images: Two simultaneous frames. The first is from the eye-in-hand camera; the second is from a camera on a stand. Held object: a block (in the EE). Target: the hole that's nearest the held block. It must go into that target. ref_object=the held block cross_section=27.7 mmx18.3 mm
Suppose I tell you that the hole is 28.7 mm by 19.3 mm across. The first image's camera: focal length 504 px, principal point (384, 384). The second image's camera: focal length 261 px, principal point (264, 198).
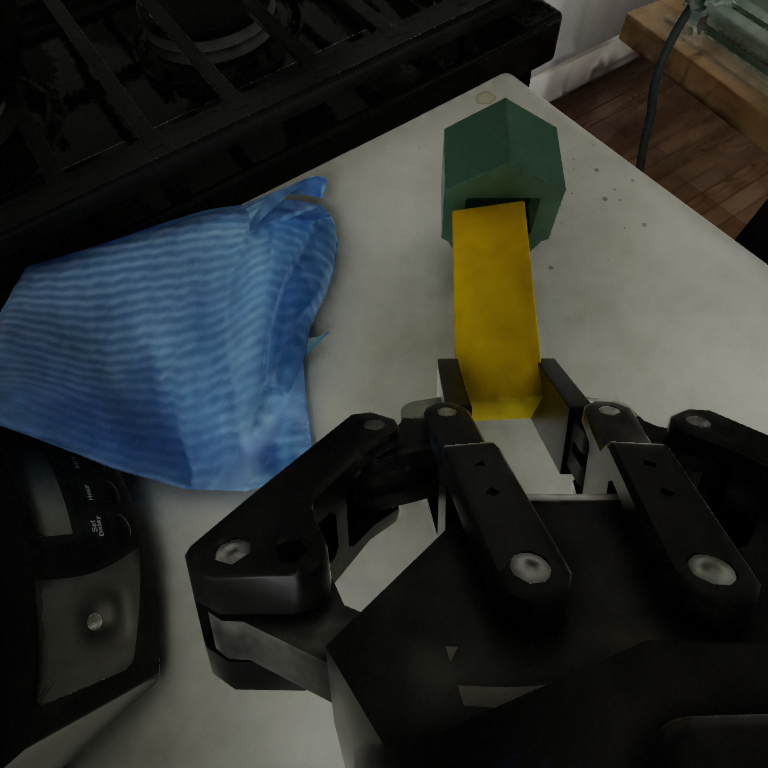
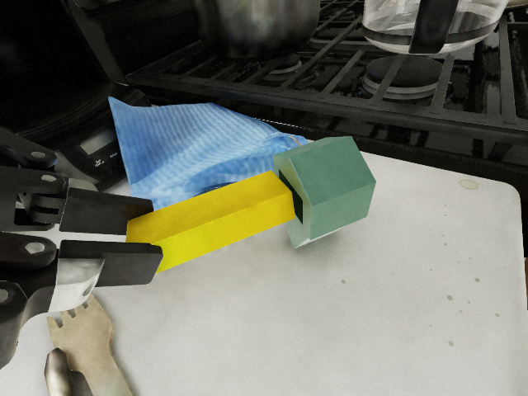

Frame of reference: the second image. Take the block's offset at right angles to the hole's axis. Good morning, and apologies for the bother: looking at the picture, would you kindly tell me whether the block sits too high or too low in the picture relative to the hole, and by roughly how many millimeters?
Too high, by 2.9 mm
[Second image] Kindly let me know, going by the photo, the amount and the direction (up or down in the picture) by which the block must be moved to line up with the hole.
Down, 2.9 mm
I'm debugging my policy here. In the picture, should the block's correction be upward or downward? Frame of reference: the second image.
Downward
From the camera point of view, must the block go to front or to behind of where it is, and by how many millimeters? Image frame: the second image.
To front, 3.2 mm
